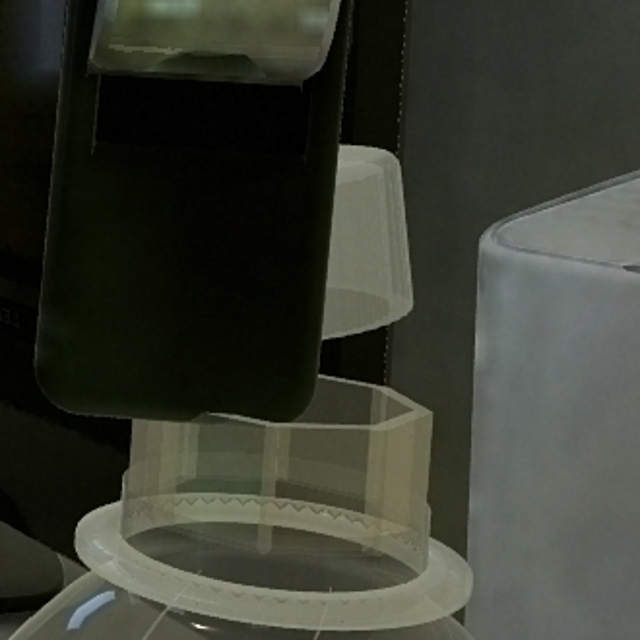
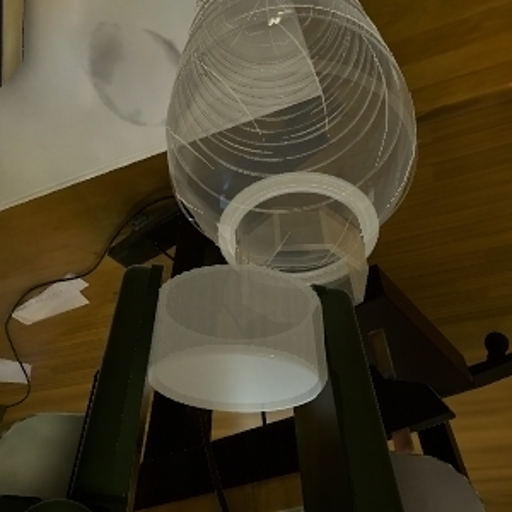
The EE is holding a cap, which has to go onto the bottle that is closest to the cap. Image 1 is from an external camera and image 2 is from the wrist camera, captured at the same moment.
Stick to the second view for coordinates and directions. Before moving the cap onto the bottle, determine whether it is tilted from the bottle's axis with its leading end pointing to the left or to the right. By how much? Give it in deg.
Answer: 0°
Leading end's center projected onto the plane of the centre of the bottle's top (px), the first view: [240, 365]
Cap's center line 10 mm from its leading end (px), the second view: [235, 364]
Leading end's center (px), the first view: [244, 313]
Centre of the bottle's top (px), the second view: [302, 287]
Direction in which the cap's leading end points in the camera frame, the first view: [0.08, 1.00, 0.05]
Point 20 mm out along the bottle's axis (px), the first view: [298, 151]
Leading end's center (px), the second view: [236, 308]
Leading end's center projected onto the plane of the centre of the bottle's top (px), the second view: [236, 287]
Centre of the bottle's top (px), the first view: [281, 395]
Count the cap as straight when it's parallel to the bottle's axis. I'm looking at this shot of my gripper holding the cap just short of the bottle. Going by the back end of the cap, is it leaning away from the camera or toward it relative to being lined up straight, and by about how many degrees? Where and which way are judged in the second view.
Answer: Away from the camera, 9°
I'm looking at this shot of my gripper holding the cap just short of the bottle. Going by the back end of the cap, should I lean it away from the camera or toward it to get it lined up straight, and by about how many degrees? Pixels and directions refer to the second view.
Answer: Toward the camera, 9°
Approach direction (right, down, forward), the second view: [0.07, -0.65, 0.75]
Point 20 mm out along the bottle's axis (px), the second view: [315, 394]
